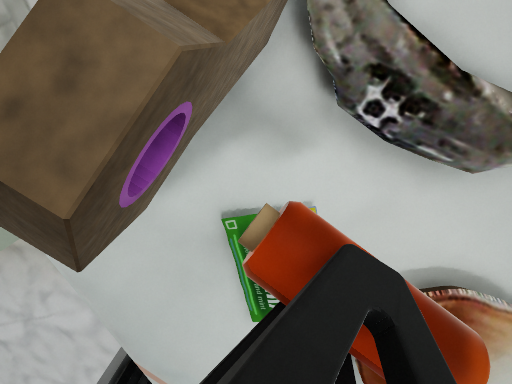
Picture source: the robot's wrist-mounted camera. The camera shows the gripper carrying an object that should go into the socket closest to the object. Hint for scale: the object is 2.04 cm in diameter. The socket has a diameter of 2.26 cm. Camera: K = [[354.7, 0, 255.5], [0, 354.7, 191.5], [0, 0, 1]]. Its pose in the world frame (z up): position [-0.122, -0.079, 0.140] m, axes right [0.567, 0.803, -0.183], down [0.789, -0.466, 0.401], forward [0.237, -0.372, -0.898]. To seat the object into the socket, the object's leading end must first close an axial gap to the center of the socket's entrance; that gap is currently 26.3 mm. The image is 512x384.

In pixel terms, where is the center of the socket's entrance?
(158, 155)
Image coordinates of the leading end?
(252, 222)
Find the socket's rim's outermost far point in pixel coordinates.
(166, 160)
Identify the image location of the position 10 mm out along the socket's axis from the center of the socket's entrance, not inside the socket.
(195, 178)
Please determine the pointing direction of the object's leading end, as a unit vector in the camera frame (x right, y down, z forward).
[-0.80, -0.60, 0.02]
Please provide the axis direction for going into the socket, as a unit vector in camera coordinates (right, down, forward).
[-0.84, -0.54, -0.07]
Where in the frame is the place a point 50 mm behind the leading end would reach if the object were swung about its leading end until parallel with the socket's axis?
(429, 334)
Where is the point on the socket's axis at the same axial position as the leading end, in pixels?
(254, 216)
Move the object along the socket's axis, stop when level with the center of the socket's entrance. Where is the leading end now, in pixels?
(152, 159)
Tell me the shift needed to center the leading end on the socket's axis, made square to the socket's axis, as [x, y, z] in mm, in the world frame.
[0.0, 0.0, -2.9]
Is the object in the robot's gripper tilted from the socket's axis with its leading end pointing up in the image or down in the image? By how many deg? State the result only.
up, 4°
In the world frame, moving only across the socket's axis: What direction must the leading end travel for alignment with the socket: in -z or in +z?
-z
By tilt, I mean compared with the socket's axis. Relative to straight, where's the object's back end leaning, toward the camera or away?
It's leaning toward the camera.
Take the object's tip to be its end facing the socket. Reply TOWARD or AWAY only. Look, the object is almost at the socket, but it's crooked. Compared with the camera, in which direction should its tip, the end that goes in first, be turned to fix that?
TOWARD
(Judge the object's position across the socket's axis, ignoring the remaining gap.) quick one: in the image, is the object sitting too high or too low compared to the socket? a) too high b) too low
b
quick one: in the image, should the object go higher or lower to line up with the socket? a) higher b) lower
a
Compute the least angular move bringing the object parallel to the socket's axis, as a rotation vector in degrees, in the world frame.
[-3, 6, 1]
